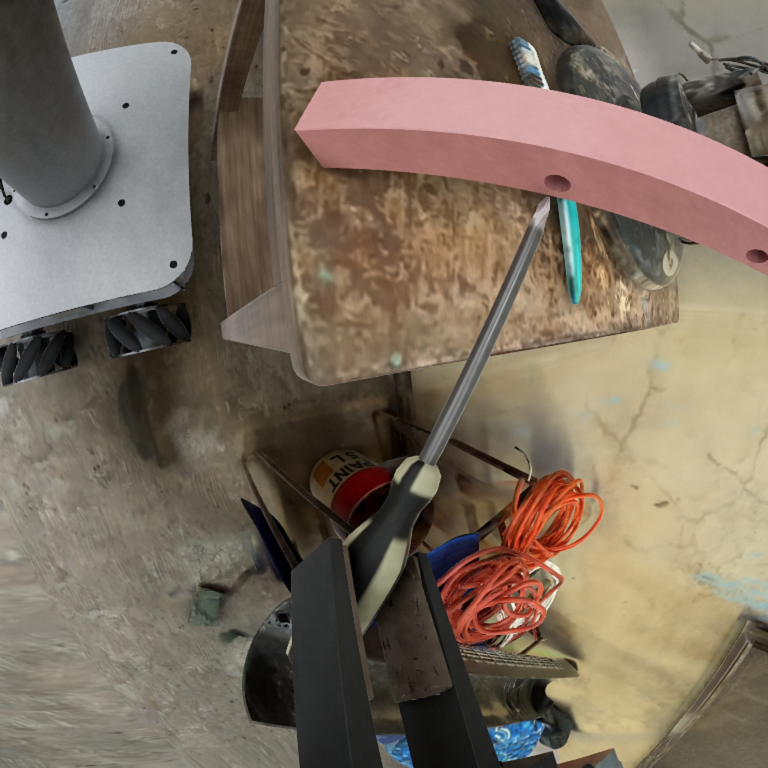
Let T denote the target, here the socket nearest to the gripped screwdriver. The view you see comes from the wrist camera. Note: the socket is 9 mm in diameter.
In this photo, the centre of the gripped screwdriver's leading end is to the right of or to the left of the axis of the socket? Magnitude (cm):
0.22 cm left

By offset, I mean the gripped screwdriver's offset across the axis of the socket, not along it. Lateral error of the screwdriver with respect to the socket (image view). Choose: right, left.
Left

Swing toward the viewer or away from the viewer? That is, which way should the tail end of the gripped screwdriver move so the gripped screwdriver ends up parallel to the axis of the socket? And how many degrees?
0°

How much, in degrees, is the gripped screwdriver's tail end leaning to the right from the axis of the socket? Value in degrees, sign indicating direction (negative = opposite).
-10

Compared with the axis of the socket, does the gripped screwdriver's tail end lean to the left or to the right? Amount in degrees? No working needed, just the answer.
10° left

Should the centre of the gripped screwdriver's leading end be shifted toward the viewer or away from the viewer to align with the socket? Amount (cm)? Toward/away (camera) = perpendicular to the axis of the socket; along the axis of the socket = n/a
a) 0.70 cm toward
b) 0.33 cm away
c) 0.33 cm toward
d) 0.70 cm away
c

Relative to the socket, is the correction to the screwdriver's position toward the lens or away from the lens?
Toward the lens

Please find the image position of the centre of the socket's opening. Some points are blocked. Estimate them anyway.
(557, 183)

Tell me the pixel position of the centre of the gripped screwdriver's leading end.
(548, 197)

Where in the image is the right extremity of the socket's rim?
(571, 186)

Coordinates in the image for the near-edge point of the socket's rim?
(558, 175)

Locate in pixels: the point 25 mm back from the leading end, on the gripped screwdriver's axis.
(522, 259)

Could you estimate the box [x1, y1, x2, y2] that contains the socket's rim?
[543, 174, 570, 191]

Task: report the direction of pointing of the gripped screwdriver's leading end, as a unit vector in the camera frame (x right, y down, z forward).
[0.44, -0.90, -0.04]

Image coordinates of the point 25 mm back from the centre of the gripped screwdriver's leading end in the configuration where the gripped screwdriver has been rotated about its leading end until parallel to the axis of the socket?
(535, 263)

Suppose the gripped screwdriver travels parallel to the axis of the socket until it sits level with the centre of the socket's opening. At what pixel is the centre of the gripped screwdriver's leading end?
(549, 187)
